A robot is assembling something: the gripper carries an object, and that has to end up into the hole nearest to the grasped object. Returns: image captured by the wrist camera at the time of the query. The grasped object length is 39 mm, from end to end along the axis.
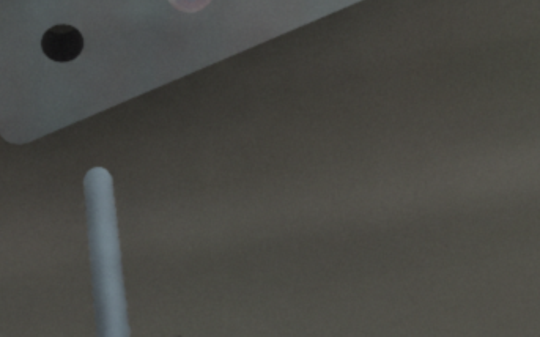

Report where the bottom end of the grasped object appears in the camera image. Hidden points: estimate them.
(97, 177)

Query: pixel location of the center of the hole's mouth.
(62, 43)

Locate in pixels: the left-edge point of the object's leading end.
(82, 178)

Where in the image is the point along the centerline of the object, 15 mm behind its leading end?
(105, 261)

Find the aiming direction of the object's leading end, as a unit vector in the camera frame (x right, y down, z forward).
[-0.04, -0.46, 0.89]

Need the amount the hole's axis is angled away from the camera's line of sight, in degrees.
27

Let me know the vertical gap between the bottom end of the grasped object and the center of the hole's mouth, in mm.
30.3

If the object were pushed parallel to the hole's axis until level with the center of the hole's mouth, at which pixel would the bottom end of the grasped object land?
(85, 55)

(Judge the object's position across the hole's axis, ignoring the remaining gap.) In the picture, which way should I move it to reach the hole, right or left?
left

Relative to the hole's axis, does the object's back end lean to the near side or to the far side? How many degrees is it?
1 degree to the far side

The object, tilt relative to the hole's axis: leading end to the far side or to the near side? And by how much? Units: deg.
1 degree to the near side

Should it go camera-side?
Yes.

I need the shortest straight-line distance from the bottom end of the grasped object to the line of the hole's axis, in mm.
3.8
